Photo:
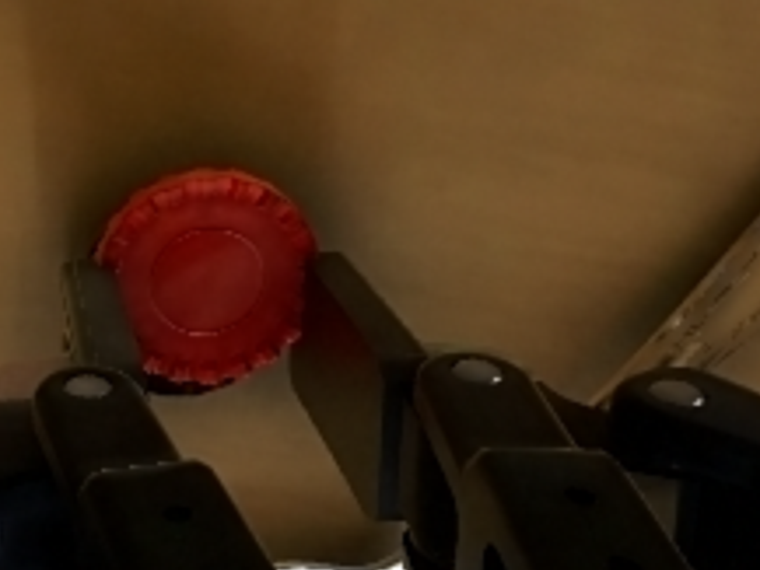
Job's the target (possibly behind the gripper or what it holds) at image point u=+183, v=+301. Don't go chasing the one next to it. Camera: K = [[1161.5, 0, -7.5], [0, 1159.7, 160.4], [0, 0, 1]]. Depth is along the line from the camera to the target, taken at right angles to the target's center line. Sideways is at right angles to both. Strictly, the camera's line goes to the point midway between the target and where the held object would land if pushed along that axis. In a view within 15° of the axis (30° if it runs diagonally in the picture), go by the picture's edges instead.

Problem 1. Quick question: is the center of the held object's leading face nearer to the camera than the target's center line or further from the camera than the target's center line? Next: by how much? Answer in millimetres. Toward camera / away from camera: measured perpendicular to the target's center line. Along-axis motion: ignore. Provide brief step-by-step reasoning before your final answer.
Leading end at [201, 270], target at [183, 301]
Gap along the axis ≈ 3.1 mm
Pushed straight on, it lands at [197, 262]
Its miss has a component of 29.2 px nearer to the camera
Scale that way ≈ 6.28 px/mm
Offset = 29.2 / 6.28 = 4.6 mm
Answer: 4.6 mm nearer
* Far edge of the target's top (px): [227, 389]
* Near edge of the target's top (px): [138, 209]
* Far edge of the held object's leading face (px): [244, 356]
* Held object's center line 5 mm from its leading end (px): [209, 284]
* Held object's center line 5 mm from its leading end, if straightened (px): [208, 282]
